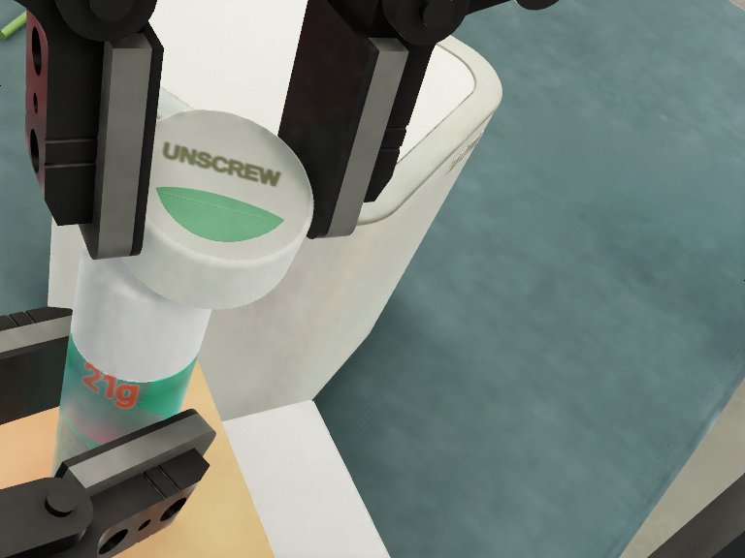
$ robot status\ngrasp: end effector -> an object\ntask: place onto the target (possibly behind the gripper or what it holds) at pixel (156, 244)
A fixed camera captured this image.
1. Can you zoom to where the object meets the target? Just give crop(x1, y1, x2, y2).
crop(10, 80, 370, 440)
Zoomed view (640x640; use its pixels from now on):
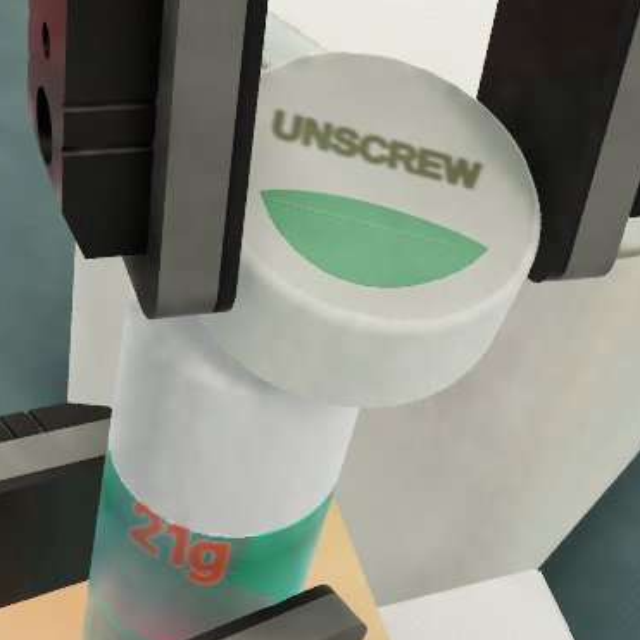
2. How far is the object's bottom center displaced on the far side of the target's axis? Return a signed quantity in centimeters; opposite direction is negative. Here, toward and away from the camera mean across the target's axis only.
0.1
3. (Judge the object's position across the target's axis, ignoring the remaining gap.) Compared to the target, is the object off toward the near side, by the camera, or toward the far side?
Toward the far side, 1 mm.
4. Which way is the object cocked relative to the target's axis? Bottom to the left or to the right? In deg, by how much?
left, 5 degrees
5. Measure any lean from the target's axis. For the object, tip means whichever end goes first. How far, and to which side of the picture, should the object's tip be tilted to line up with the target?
5° to the right
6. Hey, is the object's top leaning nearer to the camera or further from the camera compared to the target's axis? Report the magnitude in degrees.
nearer, 9 degrees
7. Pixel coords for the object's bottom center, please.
(345, 265)
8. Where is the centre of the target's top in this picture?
(261, 292)
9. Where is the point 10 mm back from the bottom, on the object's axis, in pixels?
(370, 205)
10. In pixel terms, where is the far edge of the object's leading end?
(374, 141)
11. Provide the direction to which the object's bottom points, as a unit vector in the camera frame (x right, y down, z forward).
[-0.37, 0.50, 0.78]
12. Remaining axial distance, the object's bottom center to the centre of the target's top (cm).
0.5 cm
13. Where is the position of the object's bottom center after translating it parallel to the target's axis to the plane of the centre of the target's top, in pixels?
(336, 299)
